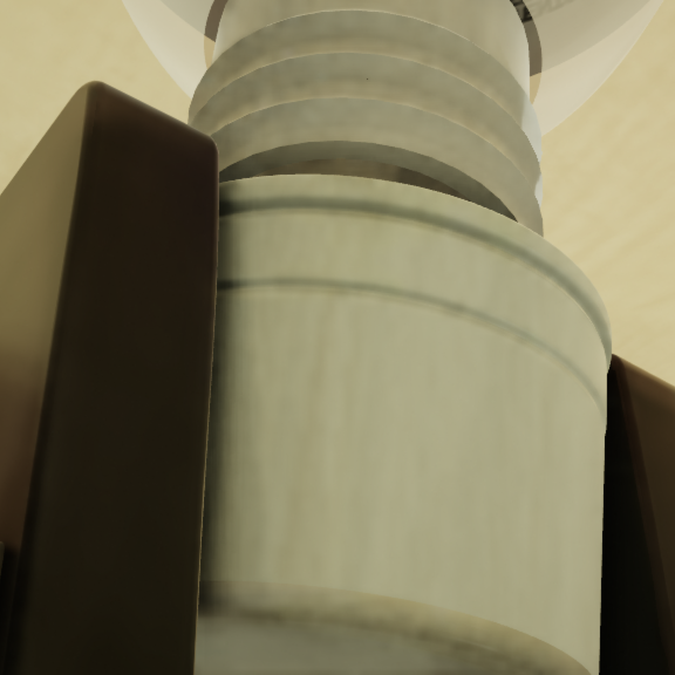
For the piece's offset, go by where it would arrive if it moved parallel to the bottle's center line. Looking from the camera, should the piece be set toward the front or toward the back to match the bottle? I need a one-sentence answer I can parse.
It should be set toward the back.
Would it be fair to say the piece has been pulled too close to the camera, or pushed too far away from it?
pulled
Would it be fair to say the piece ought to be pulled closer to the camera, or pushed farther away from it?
pushed
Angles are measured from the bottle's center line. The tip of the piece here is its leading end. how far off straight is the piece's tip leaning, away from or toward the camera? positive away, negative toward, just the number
-6°
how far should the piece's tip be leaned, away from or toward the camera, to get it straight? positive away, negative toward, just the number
+6°
